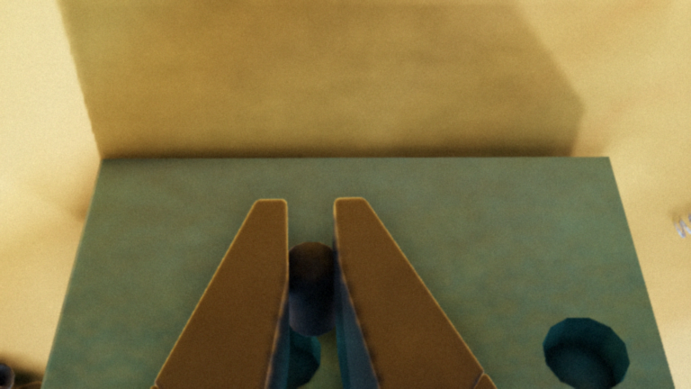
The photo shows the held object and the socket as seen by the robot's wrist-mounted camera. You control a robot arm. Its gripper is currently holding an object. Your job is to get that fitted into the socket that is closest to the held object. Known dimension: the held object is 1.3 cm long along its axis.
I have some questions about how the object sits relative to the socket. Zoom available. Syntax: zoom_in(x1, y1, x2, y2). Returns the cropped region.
zoom_in(230, 149, 470, 389)
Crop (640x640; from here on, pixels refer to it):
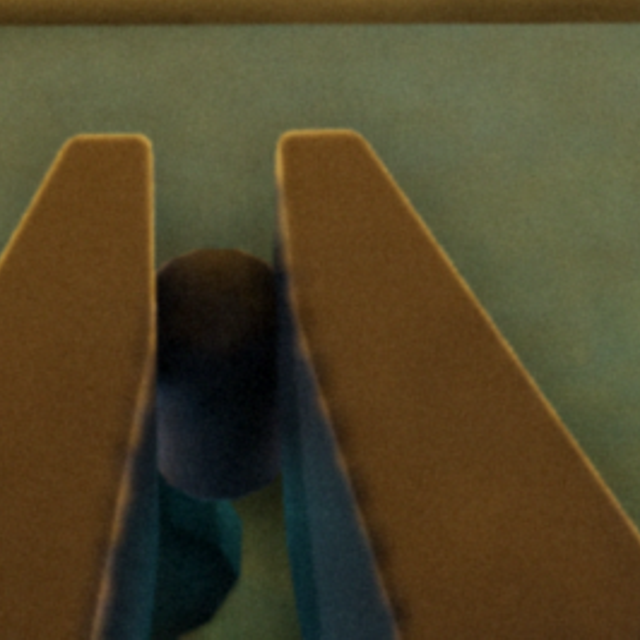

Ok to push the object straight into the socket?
Not yet. Tilt the object's tail end 6° closer to the camera, pivoting on its leading end. Shift the object 5.6 mm left. Then slide it straight in.

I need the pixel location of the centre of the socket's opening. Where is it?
(130, 548)

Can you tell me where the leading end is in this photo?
(221, 449)

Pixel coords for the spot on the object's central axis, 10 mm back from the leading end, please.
(216, 329)

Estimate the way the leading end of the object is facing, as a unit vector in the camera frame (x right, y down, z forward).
[0.00, 0.73, 0.69]

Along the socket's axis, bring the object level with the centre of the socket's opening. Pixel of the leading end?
(225, 514)
